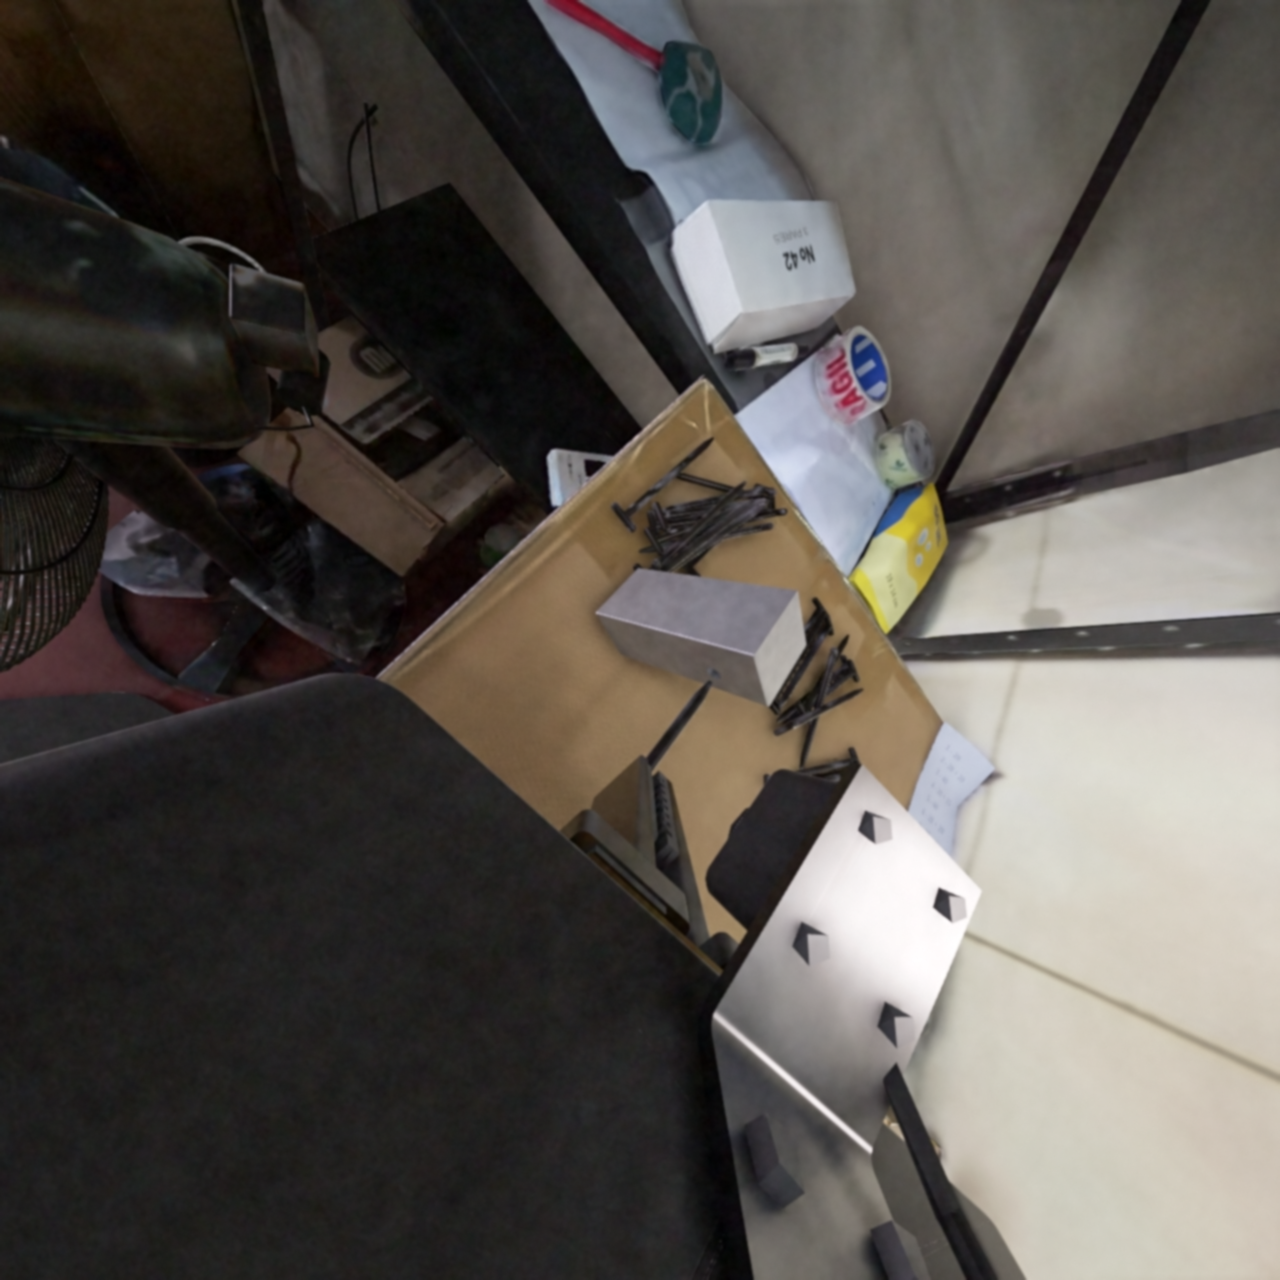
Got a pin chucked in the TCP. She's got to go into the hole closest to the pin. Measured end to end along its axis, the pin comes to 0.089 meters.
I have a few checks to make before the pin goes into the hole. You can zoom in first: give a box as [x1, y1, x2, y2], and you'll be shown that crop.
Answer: [660, 630, 760, 730]
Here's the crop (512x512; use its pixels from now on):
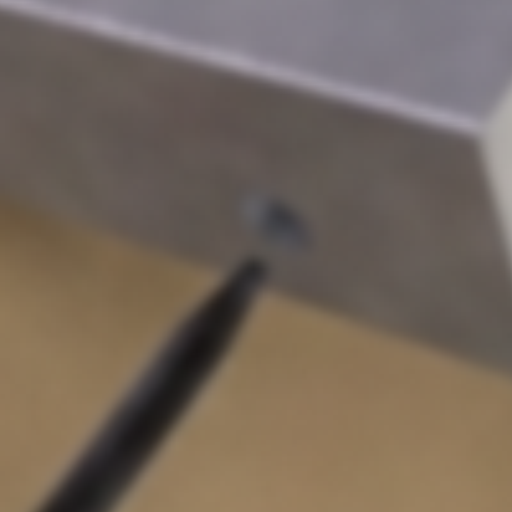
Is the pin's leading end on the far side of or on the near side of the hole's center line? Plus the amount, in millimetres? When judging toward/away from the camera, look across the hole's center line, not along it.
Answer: near side, 4 mm
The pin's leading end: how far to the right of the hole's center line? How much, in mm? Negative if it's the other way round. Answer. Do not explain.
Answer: +1
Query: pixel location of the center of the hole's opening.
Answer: (276, 222)
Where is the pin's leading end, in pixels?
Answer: (261, 262)
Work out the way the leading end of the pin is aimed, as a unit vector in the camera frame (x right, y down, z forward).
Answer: [0.61, -0.67, 0.43]
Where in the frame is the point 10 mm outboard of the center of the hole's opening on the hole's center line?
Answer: (213, 311)
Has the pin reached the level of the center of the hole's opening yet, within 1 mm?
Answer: no
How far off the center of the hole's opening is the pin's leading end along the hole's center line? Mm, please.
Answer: 6 mm
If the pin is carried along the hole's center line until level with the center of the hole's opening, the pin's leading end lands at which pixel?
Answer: (298, 209)
